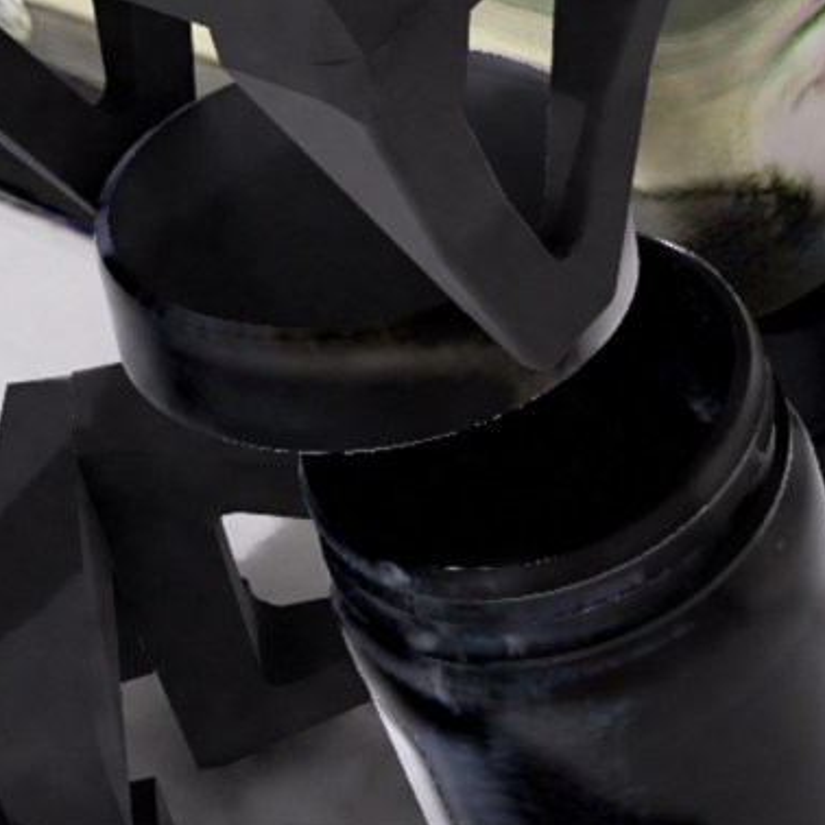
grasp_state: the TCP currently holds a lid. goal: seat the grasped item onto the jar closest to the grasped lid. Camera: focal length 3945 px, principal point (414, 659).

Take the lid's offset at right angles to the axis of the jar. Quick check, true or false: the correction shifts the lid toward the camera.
True

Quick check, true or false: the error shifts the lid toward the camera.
False

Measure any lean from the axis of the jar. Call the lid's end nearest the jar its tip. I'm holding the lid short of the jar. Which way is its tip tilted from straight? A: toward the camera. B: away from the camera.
A

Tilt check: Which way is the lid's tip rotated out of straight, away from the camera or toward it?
The tip is rotated 8° toward the camera.

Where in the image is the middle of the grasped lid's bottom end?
(376, 294)

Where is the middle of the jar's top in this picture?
(521, 389)

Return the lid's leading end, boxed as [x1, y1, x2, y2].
[117, 148, 638, 455]

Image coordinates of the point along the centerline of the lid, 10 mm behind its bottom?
(363, 226)

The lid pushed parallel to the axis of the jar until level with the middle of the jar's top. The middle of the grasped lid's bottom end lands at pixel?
(400, 355)
